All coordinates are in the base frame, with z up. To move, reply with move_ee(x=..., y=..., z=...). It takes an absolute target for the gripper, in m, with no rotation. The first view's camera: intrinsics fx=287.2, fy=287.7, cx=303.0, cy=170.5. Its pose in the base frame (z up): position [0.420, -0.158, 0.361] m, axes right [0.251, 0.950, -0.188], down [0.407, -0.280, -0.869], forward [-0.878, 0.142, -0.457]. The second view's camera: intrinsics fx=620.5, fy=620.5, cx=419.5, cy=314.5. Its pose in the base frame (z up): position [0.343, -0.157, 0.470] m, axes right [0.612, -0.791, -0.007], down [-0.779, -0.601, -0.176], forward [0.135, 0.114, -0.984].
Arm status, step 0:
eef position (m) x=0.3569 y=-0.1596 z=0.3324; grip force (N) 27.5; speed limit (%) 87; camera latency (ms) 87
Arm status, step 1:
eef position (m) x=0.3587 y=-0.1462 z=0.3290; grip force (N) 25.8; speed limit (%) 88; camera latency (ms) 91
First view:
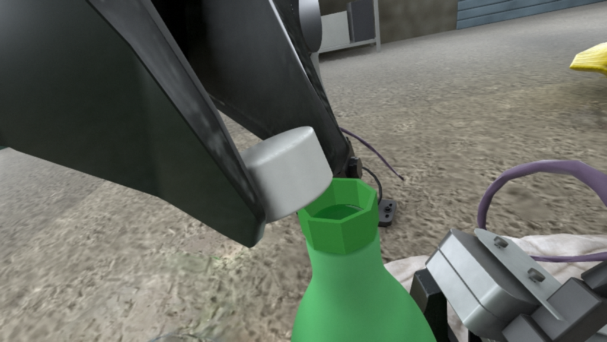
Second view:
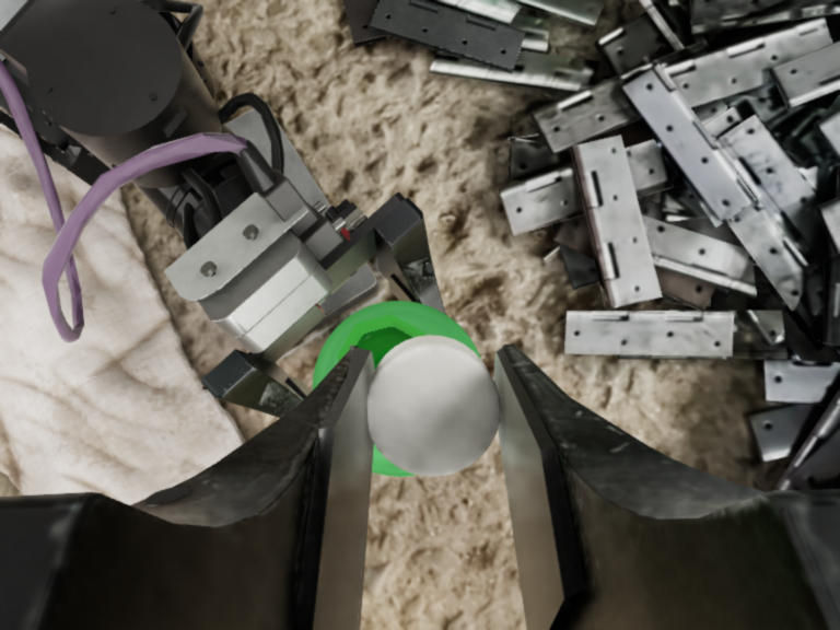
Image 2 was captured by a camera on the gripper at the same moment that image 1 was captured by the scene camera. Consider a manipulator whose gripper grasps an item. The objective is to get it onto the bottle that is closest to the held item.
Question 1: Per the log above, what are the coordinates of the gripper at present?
x=0.3587 y=-0.1462 z=0.3290
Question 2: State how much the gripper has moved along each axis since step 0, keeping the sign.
x=0.0018 y=0.0134 z=-0.0034
